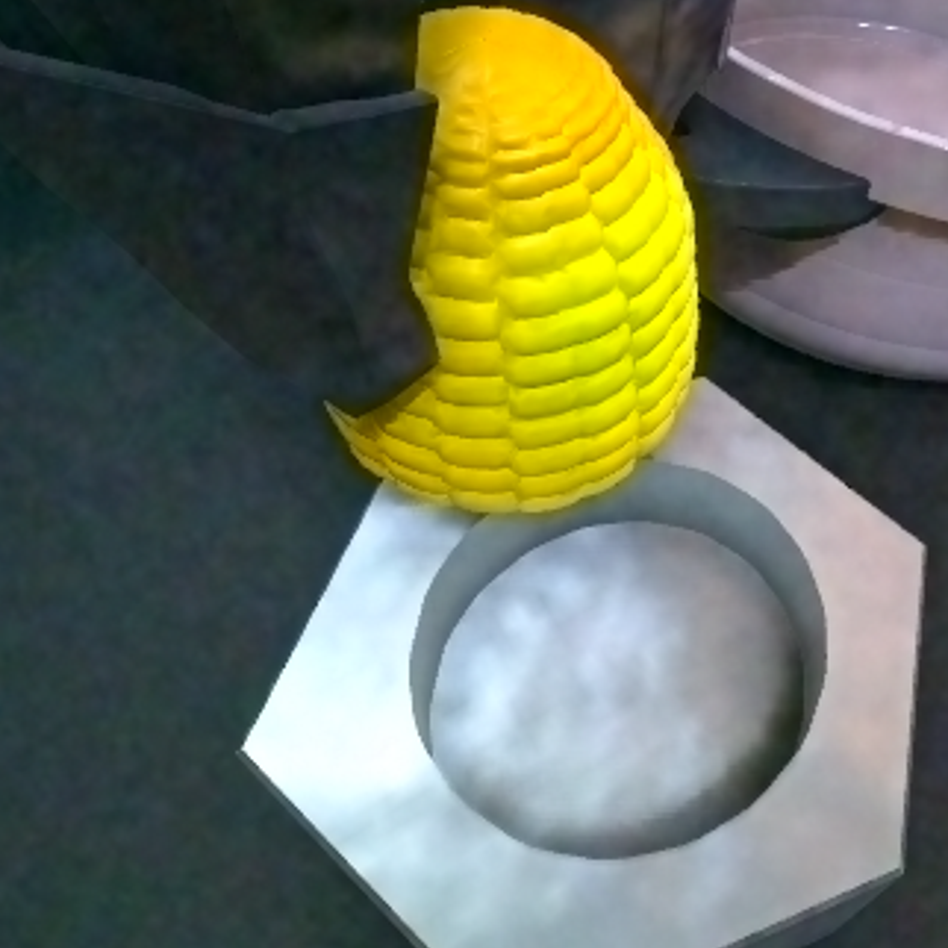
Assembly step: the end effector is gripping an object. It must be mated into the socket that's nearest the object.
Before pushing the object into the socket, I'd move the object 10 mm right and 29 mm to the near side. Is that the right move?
Yes. It's already straight, so go ahead.
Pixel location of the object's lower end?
x=521, y=366
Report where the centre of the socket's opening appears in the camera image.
x=631, y=632
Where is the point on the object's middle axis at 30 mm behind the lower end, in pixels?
x=501, y=138
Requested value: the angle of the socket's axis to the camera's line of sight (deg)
23°
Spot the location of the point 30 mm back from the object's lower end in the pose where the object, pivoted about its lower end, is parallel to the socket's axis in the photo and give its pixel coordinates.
x=498, y=138
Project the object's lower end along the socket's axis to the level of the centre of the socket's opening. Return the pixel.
x=523, y=388
